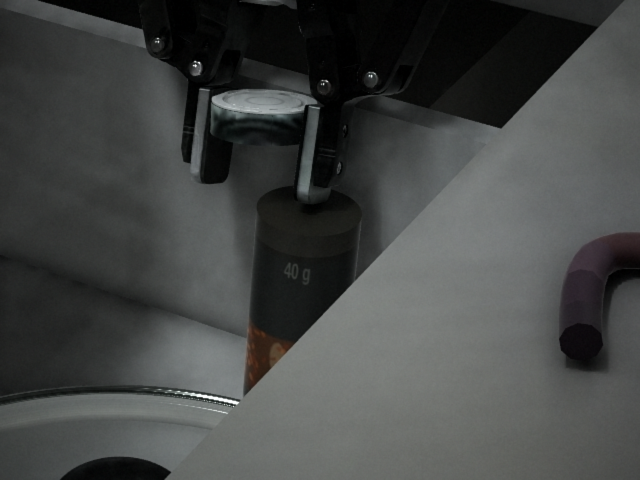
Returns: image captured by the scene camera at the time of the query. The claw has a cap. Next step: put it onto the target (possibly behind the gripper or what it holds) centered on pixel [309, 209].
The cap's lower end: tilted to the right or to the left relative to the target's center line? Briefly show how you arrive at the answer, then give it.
Lower end at (263, 133)
10 mm back along its center line: (264, 107)
If it were straight, that would be at (265, 109)
The difference has a component of 1.0 px to the left
At about 2.63 px/mm, that's 1.0 / 2.63 = 0.4 mm
Its top leans asin(0.4 / 10) = 2° that way, so its lower end points to the right
Answer: Right
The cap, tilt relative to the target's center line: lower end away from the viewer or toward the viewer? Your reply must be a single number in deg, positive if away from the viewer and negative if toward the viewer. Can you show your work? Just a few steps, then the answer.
Lower end at (263, 133)
10 mm back along its center line: (264, 107)
If it were straight, that would be at (265, 109)
The difference has a component of 2.5 px away from the viewer
At about 1.12 px/mm, that's 2.5 / 1.12 = 2.2 mm
Its top leans asin(2.2 / 10) = 13° that way, so its lower end points toward the viewer
Answer: -13
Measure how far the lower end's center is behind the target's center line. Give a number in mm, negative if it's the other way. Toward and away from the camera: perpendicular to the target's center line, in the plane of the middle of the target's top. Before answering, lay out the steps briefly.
Lower end at (263, 133), target at (309, 209)
Gap along the axis ≈ 21.6 mm
Pushed straight on, it lands at (259, 183)
Its miss has a component of 22.3 px away from the viewer
Scale that way ≈ 1.23 px/mm
Offset = 22.3 / 1.23 = 18.1 mm
Answer: 18.1
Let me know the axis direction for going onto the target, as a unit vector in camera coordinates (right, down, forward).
[-0.09, 0.87, 0.49]
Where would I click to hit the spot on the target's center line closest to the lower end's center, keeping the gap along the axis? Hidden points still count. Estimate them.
(313, 159)
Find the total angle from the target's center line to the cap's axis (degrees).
13
